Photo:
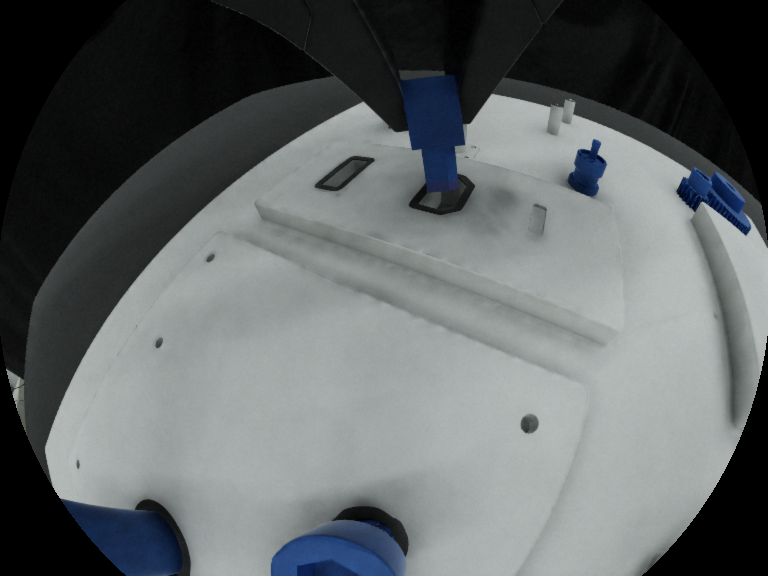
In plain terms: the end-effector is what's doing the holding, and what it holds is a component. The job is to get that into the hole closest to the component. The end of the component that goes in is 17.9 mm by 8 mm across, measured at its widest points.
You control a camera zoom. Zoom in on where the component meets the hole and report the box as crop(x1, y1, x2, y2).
crop(330, 50, 550, 270)
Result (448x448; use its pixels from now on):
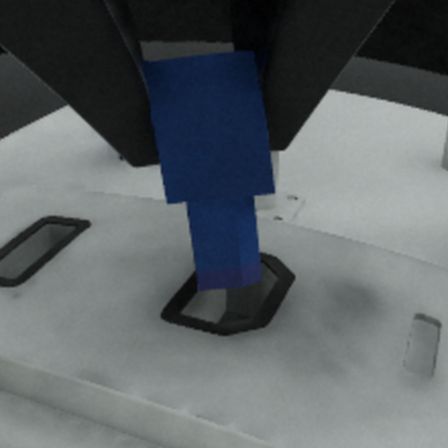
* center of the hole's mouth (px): (235, 287)
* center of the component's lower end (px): (226, 270)
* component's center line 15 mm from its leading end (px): (211, 159)
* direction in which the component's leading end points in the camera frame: [0.19, 0.80, 0.57]
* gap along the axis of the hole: 5.3 mm
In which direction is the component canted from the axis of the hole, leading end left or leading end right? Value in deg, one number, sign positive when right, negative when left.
7
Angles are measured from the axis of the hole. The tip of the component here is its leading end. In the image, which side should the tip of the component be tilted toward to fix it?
Left
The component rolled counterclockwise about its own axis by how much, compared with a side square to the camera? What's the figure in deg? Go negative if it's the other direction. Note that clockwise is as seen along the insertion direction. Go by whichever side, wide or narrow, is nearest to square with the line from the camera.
2
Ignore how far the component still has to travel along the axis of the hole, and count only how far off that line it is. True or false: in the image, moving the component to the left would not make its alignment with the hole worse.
False
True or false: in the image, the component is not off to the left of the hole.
False
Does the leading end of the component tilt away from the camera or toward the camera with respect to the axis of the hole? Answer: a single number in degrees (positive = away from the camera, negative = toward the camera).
-17
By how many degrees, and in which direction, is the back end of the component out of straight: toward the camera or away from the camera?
17°, away from the camera
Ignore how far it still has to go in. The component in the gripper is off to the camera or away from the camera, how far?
To the camera, 4.1 mm.
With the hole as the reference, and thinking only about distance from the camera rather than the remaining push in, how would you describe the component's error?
Closer to the camera than the target
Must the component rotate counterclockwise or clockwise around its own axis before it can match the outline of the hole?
clockwise
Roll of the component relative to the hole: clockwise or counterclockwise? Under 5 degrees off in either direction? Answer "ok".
counterclockwise
